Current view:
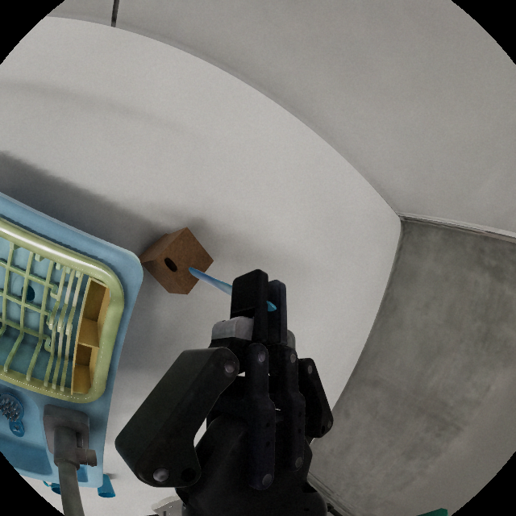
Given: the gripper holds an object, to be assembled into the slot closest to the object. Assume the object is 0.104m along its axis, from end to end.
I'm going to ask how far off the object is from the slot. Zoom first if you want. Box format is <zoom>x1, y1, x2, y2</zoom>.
<zoom>140, 230, 240, 330</zoom>
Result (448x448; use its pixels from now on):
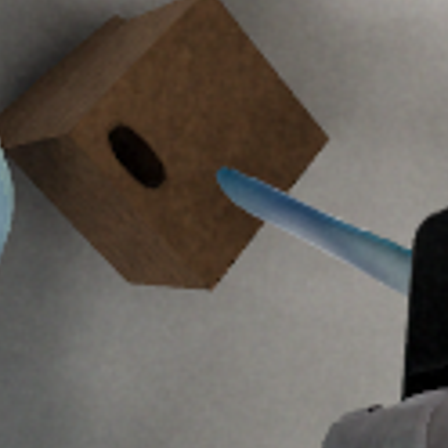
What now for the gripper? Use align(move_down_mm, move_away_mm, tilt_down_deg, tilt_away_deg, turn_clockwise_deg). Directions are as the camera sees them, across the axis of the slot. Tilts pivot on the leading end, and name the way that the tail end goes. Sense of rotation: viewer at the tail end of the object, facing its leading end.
align(-7.2, -8.3, -13, 7, 0)
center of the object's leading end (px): [224, 183]
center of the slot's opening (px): [137, 157]
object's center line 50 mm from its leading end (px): [358, 249]
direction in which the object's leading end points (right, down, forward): [-0.66, -0.15, 0.74]
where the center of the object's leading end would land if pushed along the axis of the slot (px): [175, 187]
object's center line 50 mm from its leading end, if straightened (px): [388, 168]
